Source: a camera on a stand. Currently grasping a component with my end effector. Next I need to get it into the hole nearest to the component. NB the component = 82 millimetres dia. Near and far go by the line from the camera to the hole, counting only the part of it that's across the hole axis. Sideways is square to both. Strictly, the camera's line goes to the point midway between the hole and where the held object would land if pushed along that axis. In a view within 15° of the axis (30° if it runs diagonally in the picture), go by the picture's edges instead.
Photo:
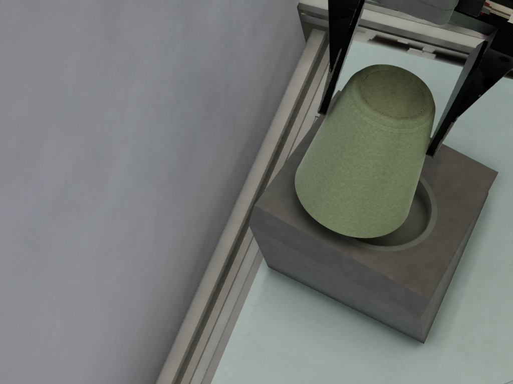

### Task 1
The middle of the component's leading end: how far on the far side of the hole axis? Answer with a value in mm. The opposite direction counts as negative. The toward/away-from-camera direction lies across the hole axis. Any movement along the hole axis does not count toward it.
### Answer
-12.8

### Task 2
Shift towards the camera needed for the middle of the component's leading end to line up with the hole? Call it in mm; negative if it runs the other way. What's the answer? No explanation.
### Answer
-12.8
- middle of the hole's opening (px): (374, 198)
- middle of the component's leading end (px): (352, 191)
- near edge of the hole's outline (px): (357, 240)
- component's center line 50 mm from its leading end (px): (372, 142)
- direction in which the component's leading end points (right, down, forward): [-0.20, 0.64, 0.74]
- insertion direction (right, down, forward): [-0.19, 0.62, 0.76]
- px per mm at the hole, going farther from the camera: 1.1
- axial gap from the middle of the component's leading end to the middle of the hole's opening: 11.9 mm
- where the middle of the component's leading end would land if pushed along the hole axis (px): (348, 202)
